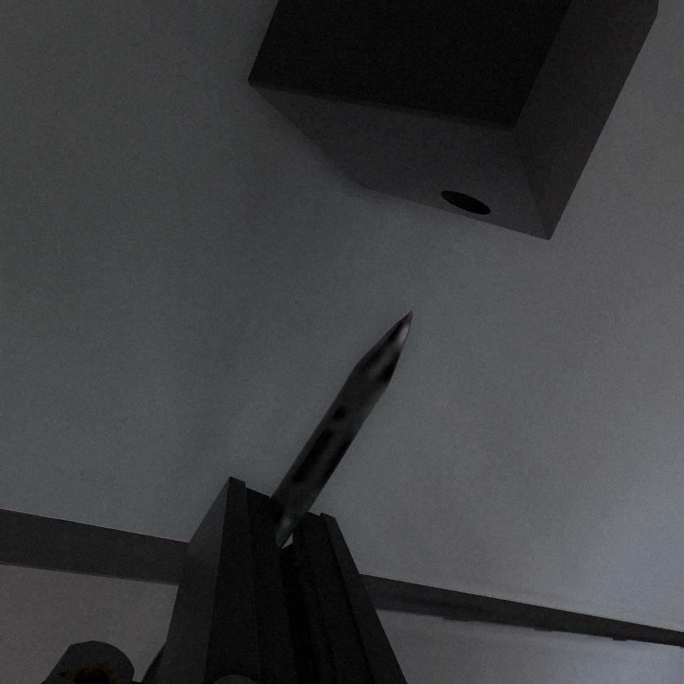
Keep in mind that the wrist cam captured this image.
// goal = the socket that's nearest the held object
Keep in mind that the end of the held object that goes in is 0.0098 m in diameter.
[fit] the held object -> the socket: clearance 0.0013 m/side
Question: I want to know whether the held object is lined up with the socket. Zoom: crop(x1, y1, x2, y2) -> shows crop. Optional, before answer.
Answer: crop(250, 120, 600, 470)
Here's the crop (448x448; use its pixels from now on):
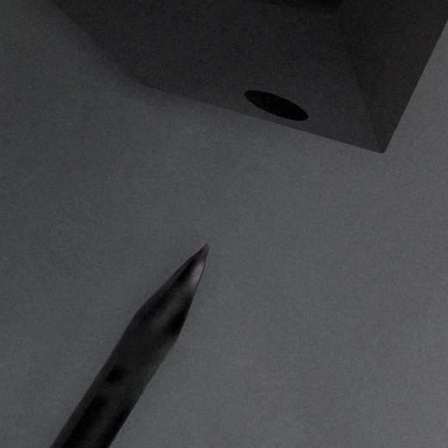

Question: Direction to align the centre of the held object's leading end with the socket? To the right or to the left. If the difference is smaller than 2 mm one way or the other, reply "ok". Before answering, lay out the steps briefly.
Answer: Leading end at [208, 244], socket at [275, 105]
Gap along the axis ≈ 28.0 mm
Pushed straight in, it lands at [270, 108]
Its miss has a component of 4.0 px to the left
Scale that way ≈ 5.42 px/mm
Offset = 4.0 / 5.42 = 0.7 mm
Final answer: ok

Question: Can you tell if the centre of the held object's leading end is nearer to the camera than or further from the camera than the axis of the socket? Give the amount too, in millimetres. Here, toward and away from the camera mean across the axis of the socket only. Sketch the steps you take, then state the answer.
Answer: Leading end at [208, 244], socket at [275, 105]
Gap along the axis ≈ 28.0 mm
Pushed straight in, it lands at [270, 108]
Its miss has a component of 4.4 px further from the camera
Scale that way ≈ 1.48 px/mm
Offset = 4.4 / 1.48 = 3.0 mm
Final answer: Further, 3.0 mm

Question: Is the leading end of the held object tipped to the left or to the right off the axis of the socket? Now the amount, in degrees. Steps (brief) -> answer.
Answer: Leading end at [208, 244]
30 mm back along its center line: [126, 372]
If it were straight, that would be at [145, 383]
The difference has a component of 22.6 px to the left
At about 5.05 px/mm, that's 22.6 / 5.05 = 4.5 mm
Its rear end leans asin(4.5 / 30) = 9° that way, so its leading end points to the right
Final answer: Right, 9°
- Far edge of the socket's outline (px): [272, 113]
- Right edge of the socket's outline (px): [308, 118]
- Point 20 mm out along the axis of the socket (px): [230, 206]
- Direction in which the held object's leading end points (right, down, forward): [0.53, -0.84, -0.12]
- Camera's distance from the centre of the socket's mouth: 11.7 cm
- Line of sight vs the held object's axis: 89°
